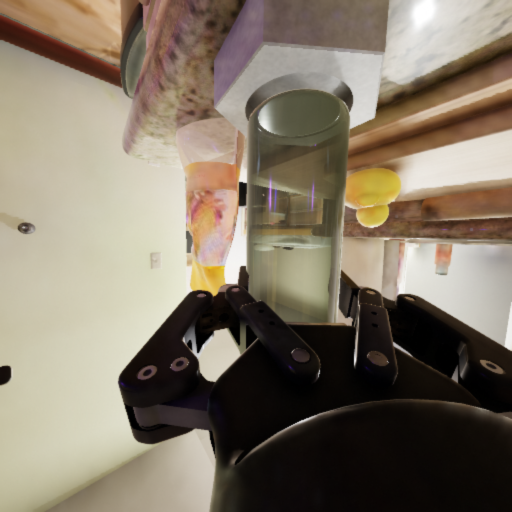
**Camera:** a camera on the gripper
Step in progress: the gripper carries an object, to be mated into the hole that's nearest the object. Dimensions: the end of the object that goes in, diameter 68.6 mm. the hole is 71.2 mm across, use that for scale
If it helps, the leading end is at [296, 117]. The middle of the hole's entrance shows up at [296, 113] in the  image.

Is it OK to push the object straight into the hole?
Yes. It's lined up and straight, so push it straight in.
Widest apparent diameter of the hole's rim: 109 px
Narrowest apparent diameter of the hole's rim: 65 px
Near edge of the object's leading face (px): [297, 86]
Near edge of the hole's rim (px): [298, 72]
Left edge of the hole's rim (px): [246, 117]
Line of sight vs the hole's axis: 61°
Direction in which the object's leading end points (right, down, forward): [0.01, -0.99, -0.12]
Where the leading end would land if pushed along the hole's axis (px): [296, 113]
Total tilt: 1°
